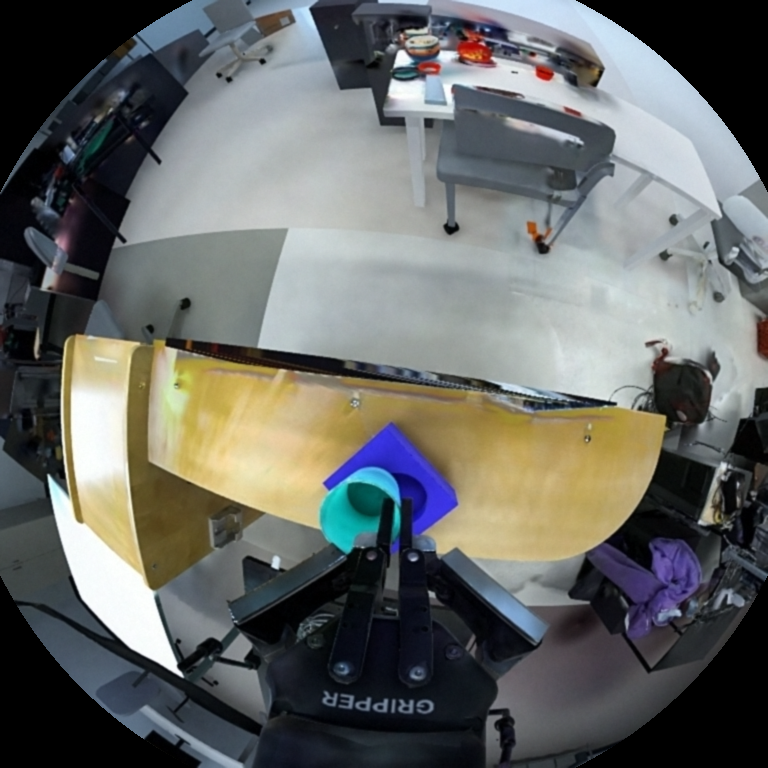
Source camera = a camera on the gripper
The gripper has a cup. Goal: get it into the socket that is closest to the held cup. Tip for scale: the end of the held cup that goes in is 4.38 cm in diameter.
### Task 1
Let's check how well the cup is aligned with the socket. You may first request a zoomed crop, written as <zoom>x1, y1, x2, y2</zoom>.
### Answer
<zoom>300, 410, 480, 590</zoom>
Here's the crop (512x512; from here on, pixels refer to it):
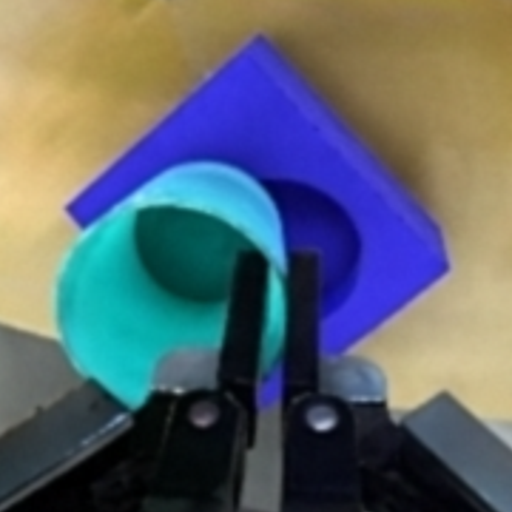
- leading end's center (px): [205, 234]
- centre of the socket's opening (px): [278, 257]
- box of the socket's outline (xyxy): [196, 178, 362, 330]
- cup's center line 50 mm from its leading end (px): [175, 287]
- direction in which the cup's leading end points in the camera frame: [0.10, 0.12, 0.99]
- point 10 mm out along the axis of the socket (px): [274, 271]
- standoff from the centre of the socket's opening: 4 mm
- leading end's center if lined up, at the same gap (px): [277, 262]
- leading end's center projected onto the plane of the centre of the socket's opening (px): [208, 229]
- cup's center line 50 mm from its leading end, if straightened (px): [164, 310]
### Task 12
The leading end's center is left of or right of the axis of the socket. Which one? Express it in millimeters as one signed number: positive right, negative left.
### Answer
-21
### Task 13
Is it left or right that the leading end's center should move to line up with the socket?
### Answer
right
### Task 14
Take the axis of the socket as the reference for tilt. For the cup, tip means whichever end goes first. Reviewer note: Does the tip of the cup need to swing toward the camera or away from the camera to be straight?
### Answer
The tip needs to swing 7° toward the camera.
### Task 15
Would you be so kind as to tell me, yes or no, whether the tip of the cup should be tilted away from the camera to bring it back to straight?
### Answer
No
